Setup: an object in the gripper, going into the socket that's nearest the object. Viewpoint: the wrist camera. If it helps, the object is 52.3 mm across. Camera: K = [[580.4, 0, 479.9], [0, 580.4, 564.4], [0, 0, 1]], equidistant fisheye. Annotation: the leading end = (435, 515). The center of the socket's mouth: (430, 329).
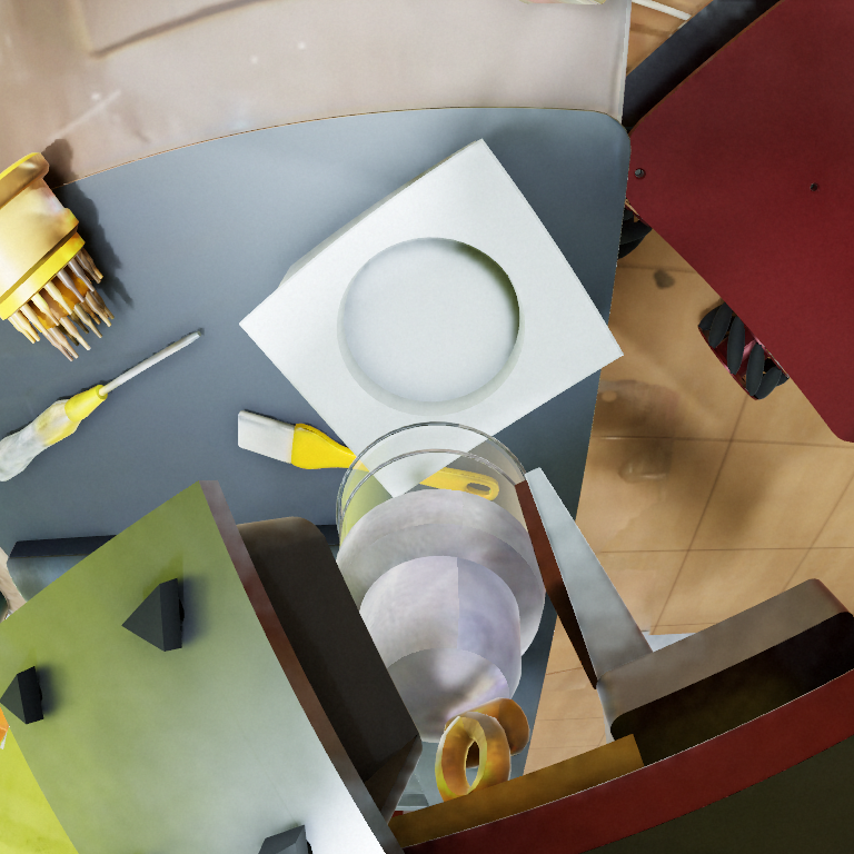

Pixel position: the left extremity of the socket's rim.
(336, 327)
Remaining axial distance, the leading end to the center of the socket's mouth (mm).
Hard to tell from nearly end-on: probably 22 to 39 mm. A look from the side would settle it.
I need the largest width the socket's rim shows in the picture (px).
188 px
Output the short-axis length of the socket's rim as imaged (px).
178 px
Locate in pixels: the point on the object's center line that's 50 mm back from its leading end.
(439, 636)
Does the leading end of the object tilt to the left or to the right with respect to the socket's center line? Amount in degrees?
left, 1°
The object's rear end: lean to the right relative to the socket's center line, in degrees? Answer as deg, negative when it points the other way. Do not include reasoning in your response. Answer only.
1
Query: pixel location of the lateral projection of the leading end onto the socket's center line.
(426, 362)
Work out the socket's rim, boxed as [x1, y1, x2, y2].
[336, 237, 524, 415]
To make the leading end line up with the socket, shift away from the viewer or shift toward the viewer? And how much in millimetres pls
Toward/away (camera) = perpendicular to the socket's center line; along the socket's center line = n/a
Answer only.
toward, 41.2 mm
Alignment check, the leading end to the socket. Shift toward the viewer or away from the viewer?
toward
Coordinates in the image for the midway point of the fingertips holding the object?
(439, 571)
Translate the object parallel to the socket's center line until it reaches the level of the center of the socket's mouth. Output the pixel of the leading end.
(437, 459)
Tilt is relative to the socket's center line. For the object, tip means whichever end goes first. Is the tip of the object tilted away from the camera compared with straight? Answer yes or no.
yes
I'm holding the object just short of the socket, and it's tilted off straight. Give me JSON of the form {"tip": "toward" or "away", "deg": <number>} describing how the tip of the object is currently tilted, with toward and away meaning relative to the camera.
{"tip": "away", "deg": 4}
